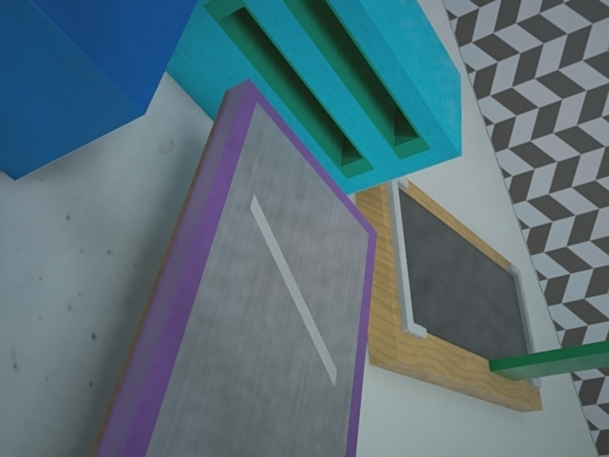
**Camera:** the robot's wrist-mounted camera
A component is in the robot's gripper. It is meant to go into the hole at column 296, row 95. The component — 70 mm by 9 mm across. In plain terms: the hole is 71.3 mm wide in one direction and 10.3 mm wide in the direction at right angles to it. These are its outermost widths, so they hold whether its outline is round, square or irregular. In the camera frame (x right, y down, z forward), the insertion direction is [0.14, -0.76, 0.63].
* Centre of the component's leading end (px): (307, 167)
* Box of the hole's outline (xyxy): [218, 6, 363, 167]
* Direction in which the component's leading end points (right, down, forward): [0.14, -0.73, 0.67]
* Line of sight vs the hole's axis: 40°
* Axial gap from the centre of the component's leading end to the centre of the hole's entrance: 32 mm
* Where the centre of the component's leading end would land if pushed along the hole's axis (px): (320, 100)

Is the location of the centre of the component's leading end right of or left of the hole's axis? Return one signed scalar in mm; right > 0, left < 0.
8

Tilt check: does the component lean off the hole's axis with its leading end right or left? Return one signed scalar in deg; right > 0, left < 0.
1

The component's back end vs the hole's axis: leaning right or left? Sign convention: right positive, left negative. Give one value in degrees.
-1

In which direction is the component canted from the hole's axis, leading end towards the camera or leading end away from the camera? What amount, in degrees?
Away, 3°

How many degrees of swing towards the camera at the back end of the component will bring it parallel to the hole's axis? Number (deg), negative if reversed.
-3
